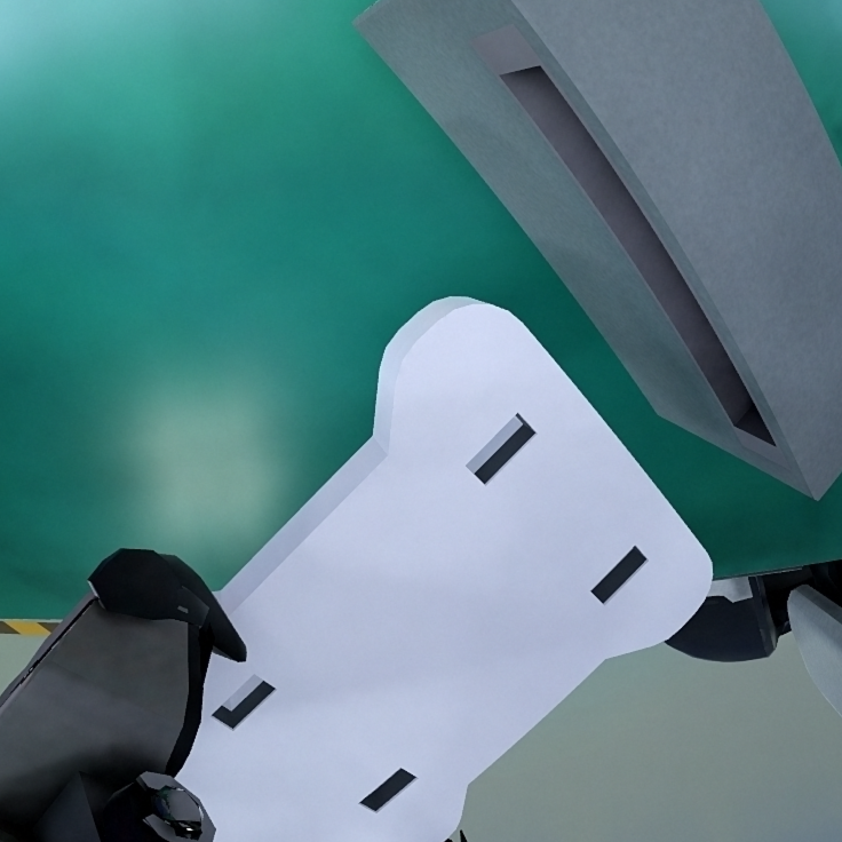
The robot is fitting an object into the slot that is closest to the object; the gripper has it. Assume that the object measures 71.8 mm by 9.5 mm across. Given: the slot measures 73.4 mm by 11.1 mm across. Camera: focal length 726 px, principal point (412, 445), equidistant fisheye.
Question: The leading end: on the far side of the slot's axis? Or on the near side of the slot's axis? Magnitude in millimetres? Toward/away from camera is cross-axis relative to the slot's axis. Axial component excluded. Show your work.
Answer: Leading end at (613, 443), slot at (663, 279)
Gap along the axis ≈ 20.3 mm
Pushed straight in, it lands at (696, 353)
Its miss has a component of 31.0 px to the far side
Scale that way ≈ 2.32 px/mm
Offset = 31.0 / 2.32 = 13.4 mm
Answer: far side, 13.4 mm
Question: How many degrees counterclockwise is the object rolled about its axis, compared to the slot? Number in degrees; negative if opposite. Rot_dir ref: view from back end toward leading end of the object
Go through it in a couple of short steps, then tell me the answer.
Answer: Across its leading end, its midline runs from (487, 293) to (703, 556)
Matched to the slot, that would run from (496, 296) to (693, 549)
So it's rolled about 5° counterclockwise
Answer: 5
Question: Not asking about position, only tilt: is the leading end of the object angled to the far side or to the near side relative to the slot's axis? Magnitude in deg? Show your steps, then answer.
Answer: Leading end at (613, 443)
50 mm back along its center line: (388, 665)
If it were straight, that would be at (389, 667)
The difference has a component of 1.1 px to the far side
At about 1.57 px/mm, that's 1.1 / 1.57 = 0.7 mm
Its back end leans asin(0.7 / 50) = 1° that way, so its leading end points to the near side
Answer: near side, 1°
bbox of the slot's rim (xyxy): [498, 65, 777, 447]
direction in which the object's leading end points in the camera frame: [0.70, -0.71, -0.03]
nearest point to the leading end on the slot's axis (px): (570, 376)
